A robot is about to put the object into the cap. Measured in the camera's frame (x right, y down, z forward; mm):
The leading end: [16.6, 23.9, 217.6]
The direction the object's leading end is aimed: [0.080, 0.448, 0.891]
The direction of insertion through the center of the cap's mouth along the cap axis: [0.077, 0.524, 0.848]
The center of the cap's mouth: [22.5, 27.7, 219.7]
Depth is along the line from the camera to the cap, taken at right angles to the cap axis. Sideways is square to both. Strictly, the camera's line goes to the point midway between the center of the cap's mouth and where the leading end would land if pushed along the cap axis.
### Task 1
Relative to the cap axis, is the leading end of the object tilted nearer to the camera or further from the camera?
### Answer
Further
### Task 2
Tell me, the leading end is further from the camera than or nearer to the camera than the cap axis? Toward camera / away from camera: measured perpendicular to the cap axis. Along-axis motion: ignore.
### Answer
Further
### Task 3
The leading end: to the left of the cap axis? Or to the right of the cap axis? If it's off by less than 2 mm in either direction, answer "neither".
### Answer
Left
